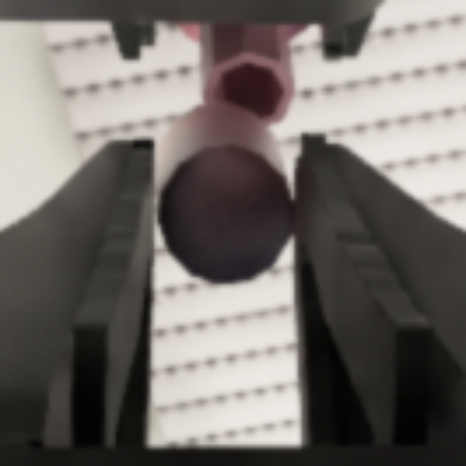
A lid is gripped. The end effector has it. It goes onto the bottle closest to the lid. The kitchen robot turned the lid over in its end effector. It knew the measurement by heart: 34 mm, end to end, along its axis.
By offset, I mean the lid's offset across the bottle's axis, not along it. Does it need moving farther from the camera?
No.

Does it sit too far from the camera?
Yes.

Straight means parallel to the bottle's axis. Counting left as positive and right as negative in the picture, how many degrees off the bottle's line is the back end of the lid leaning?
-2°

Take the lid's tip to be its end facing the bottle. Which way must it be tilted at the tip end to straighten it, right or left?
right

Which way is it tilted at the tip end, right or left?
left

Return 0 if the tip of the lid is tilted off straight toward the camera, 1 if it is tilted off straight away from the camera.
1

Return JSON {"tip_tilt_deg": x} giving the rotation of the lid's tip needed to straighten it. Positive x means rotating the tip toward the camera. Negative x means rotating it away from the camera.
{"tip_tilt_deg": 24}

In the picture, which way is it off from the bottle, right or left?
left

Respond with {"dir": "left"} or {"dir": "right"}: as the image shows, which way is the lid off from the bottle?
{"dir": "left"}

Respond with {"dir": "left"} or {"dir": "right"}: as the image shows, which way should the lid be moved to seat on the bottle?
{"dir": "right"}
